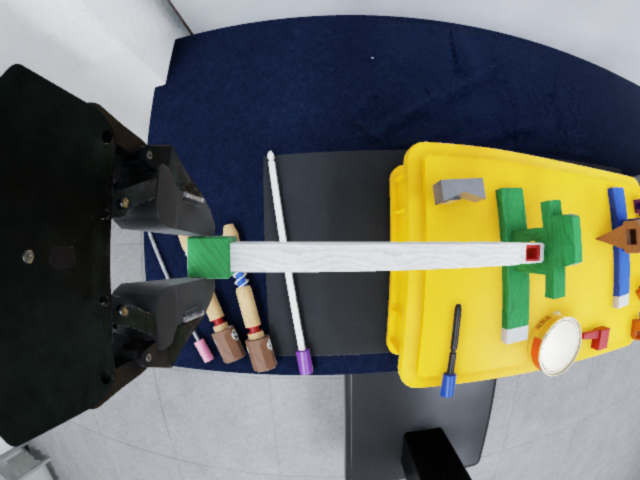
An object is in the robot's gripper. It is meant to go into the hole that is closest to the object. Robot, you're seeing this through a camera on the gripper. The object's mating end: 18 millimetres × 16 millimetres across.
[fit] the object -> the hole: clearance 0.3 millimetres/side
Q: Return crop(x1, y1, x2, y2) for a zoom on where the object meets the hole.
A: crop(450, 170, 640, 360)
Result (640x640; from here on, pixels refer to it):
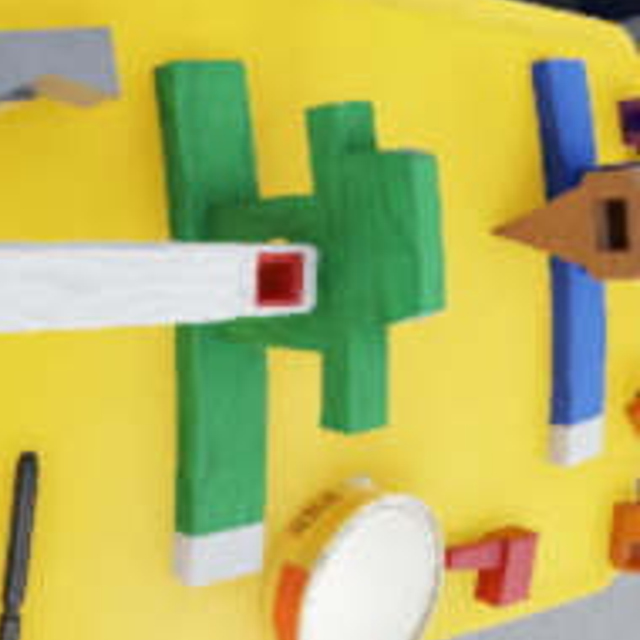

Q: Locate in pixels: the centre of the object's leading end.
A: (300, 276)

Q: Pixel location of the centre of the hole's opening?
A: (610, 225)

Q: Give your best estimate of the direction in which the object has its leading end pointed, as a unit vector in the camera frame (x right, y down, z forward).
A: [0.99, 0.00, 0.12]

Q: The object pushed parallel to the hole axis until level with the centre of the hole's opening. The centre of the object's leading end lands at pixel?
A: (606, 226)

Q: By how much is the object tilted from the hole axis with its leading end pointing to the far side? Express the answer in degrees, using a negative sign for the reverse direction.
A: 10

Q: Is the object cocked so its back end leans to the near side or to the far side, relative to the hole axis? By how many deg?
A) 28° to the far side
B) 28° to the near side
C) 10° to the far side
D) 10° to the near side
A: D

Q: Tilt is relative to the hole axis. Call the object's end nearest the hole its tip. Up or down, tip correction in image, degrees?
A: Up 4°

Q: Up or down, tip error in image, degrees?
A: Down 4°

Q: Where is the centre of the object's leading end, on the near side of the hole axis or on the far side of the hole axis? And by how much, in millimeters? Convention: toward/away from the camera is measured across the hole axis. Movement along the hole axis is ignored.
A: 2 mm to the far side
